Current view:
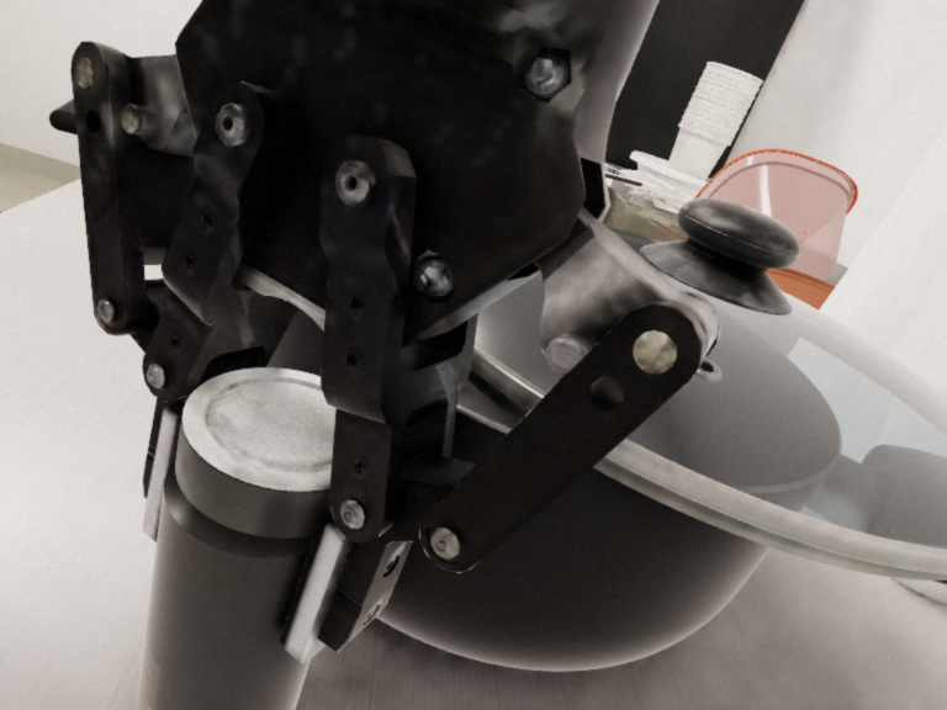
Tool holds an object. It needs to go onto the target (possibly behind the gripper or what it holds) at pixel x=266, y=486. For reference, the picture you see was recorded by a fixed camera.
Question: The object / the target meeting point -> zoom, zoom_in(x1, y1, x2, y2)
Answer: zoom_in(30, 310, 430, 710)
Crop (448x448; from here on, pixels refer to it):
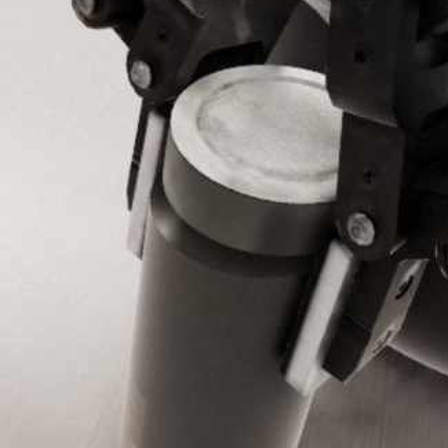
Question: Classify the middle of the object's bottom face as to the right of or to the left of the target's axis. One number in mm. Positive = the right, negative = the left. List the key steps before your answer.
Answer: Leading end at [279, 176], target at [264, 198]
Gap along the axis ≈ 5.2 mm
Pushed straight on, it lands at [274, 196]
Its miss has a component of 8.8 px to the right
Scale that way ≈ 5.27 px/mm
Offset = 8.8 / 5.27 = 1.7 mm
Answer: +1.7
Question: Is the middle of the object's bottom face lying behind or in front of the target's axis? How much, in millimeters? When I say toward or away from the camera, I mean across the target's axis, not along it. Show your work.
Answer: Leading end at [279, 176], target at [264, 198]
Gap along the axis ≈ 5.2 mm
Pushed straight on, it lands at [274, 196]
Its miss has a component of 3.0 px away from the viewer
Scale that way ≈ 3.5 px/mm
Offset = 3.0 / 3.5 = 0.9 mm
Answer: Behind, 0.9 mm
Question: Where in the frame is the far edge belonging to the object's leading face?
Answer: [292, 116]
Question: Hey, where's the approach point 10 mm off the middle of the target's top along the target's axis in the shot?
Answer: [274, 158]
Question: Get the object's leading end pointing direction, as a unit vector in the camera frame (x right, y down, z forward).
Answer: [-0.32, 0.84, 0.43]
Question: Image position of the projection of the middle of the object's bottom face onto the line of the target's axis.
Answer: [269, 178]
